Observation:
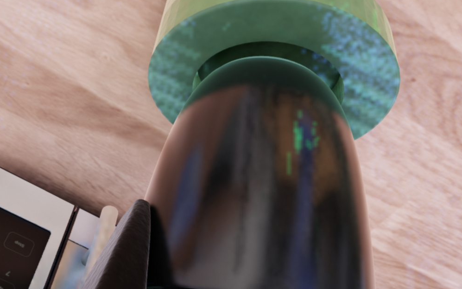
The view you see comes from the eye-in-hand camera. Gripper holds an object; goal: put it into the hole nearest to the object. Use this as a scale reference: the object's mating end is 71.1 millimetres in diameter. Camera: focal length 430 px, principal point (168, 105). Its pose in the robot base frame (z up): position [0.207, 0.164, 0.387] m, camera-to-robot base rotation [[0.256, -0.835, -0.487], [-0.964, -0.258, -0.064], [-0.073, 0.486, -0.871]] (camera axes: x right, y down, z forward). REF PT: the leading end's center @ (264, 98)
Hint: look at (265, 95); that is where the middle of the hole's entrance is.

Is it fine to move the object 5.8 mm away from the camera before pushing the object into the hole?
Not yet. Tilt the object's rear end 3 degrees right, pivoting on its leading end. Then make that move, and guide it straight in.

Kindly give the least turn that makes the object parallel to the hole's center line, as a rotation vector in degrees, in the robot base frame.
[3, 1, 1]

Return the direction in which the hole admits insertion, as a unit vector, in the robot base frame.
[0.40, 0.00, -0.91]

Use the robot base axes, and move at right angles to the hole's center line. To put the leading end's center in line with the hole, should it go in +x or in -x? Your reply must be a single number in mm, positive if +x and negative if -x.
-4.9

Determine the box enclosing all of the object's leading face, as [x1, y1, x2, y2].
[203, 54, 330, 134]

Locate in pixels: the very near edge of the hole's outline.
(267, 41)

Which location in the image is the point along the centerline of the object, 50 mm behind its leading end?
(253, 194)

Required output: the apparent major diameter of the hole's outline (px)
152 px

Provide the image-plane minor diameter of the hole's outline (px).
95 px

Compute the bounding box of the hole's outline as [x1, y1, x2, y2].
[192, 41, 344, 136]

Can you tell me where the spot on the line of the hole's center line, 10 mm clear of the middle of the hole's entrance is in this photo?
(264, 111)

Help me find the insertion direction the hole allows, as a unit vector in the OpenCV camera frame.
[0.17, -0.78, 0.60]

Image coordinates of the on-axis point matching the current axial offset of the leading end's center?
(264, 106)

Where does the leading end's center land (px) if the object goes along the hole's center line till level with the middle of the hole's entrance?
(265, 87)
